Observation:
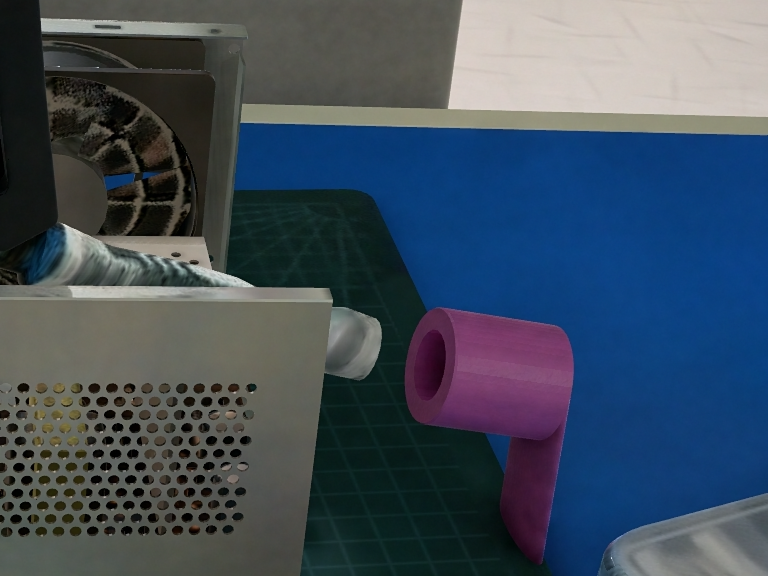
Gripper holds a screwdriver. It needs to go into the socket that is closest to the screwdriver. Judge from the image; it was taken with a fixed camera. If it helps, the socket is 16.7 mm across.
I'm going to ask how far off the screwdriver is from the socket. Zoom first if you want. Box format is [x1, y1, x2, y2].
[280, 260, 460, 440]
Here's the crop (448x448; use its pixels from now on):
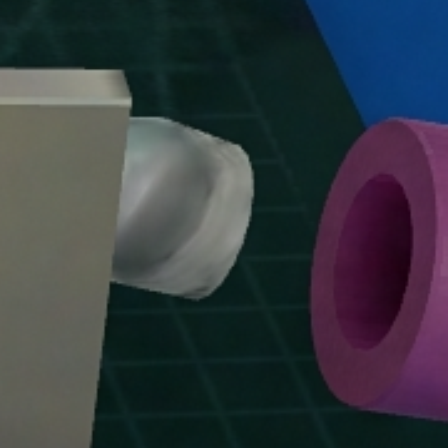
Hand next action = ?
Tilt the screwdriver's back end 7° toward the bottom of the picture, pivoting on its leading end. Shift the screwdriver 1.4 mm toward the bottom of the picture and 3.0 mm nearer to the camera. Then push it straight in.
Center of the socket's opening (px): [372, 262]
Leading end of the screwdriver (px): [218, 223]
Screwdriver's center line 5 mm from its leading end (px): [171, 210]
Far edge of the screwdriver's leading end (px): [185, 218]
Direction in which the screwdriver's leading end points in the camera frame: [0.87, 0.26, 0.42]
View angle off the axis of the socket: 65°
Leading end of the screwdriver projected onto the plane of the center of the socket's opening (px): [361, 245]
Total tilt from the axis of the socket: 7°
